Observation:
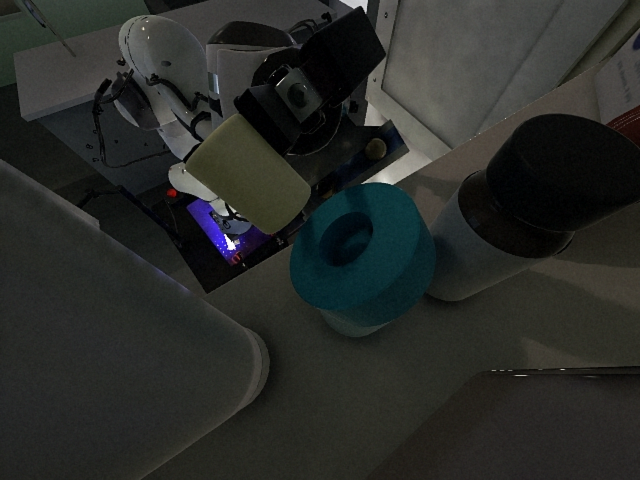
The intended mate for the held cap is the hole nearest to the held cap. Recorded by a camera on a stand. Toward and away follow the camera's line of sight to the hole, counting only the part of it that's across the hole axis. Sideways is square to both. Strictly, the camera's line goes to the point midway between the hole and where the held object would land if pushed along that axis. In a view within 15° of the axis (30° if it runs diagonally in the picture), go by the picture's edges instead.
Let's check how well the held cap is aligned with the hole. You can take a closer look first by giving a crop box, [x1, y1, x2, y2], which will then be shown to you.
[200, 30, 490, 320]
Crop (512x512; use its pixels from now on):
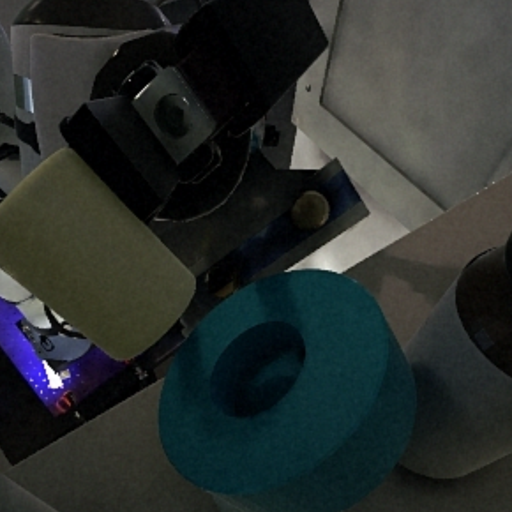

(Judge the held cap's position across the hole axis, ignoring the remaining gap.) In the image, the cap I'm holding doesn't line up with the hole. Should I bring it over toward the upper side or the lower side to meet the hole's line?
upper

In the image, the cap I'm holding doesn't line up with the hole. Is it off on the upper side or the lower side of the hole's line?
lower

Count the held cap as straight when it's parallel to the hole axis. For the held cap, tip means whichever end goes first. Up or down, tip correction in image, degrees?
Up 2°

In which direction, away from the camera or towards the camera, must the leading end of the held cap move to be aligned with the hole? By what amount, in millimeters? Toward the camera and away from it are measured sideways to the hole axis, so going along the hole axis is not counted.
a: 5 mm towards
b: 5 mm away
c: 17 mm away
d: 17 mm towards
a

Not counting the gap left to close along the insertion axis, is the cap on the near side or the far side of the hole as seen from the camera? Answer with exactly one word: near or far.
far

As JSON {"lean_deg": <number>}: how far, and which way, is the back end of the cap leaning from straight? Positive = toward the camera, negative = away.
{"lean_deg": -12}
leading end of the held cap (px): (155, 319)
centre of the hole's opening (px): (254, 366)
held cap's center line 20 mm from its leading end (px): (85, 250)
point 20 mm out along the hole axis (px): (208, 319)
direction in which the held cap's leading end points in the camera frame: [0.63, 0.62, 0.46]
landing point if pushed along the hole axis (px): (223, 380)
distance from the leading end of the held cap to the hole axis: 9 mm
